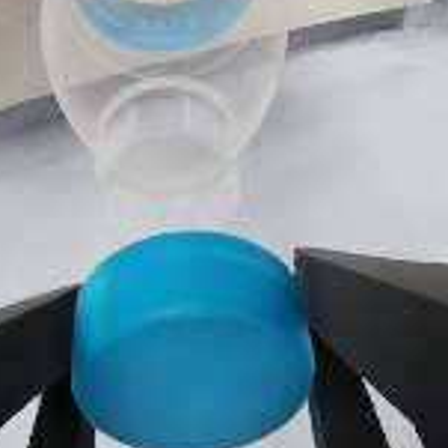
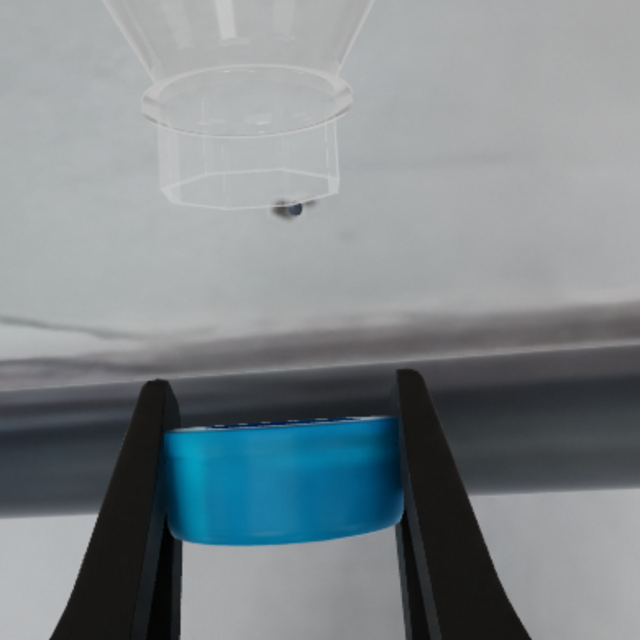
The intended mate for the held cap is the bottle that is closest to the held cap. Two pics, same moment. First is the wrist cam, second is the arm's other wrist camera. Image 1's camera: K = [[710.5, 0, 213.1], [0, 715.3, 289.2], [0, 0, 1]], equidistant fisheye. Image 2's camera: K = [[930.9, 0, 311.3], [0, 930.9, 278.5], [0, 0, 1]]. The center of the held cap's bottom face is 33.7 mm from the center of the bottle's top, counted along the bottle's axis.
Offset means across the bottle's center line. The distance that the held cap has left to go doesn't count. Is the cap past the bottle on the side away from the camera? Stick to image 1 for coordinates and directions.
No
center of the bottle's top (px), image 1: (169, 188)
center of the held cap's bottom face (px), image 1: (189, 316)
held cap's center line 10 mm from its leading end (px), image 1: (192, 370)
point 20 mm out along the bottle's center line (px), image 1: (172, 265)
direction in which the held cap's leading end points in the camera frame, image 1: [-0.07, -0.71, 0.71]
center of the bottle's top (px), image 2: (252, 190)
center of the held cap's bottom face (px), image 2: (281, 423)
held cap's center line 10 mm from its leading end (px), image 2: (285, 496)
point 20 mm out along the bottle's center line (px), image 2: (259, 327)
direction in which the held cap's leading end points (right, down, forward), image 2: [-0.06, -0.99, 0.13]
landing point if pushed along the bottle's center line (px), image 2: (267, 185)
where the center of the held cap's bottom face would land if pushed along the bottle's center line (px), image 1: (181, 175)
